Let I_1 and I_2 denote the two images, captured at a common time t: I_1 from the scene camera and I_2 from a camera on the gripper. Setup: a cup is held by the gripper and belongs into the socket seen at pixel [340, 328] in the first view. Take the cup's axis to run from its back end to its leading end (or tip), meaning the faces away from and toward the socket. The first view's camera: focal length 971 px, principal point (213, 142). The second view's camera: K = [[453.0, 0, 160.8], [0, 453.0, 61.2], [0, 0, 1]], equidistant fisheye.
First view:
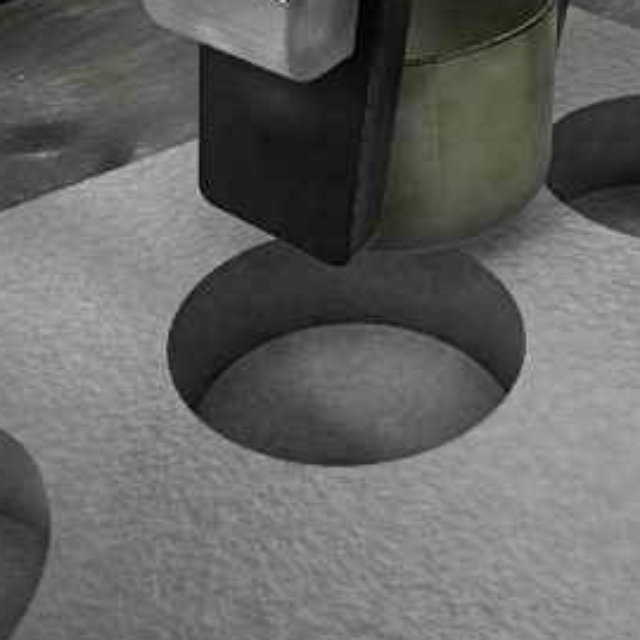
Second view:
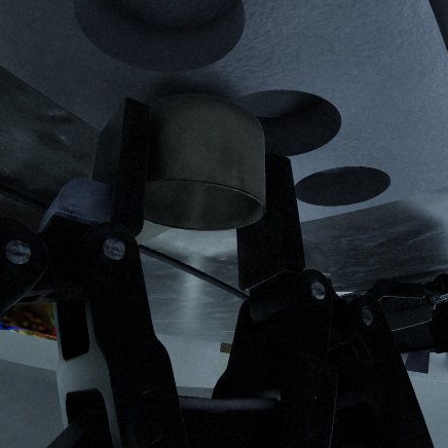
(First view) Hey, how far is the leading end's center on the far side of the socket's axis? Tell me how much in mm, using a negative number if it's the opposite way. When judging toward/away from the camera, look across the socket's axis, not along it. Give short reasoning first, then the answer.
The first view: leading end at (396, 183), socket at (340, 328)
The second view: leading end at (198, 123), socket at (277, 127)
Let g be the gap along the axis, d the offset away from the first view's camera, and s the offset to the right in the first view
s ≈ 8.3 mm
In the first view it looks 19.0 mm out along the axis: 0.76 g + 0.65 d - 0.03 s = 19.0
In the second view it looks -23.8 mm across the axis (right is positive): -1.0 d + 0.1 s = -23.8
Solving: g = 4.3 mm, d = 24.6 mm
So: 24.6
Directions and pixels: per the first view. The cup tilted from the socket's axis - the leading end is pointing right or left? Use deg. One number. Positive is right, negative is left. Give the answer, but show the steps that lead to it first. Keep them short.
Leading end at (396, 183)
10 mm back along its center line: (391, 119)
If it were straight, that would be at (393, 119)
The difference has a component of 1.6 px left
At about 7.68 px/mm, that's 1.6 / 7.68 = 0.2 mm
Its back end leans asin(0.2 / 10) = 1° that way, so its leading end points right
So: 1
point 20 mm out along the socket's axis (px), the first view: (327, 186)
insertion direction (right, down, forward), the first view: [0.13, 0.87, 0.48]
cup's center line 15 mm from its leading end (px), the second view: (194, 168)
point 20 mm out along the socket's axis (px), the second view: (278, 184)
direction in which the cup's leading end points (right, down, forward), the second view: [0.12, -0.79, 0.60]
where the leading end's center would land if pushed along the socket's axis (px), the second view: (199, 112)
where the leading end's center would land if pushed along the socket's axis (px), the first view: (398, 208)
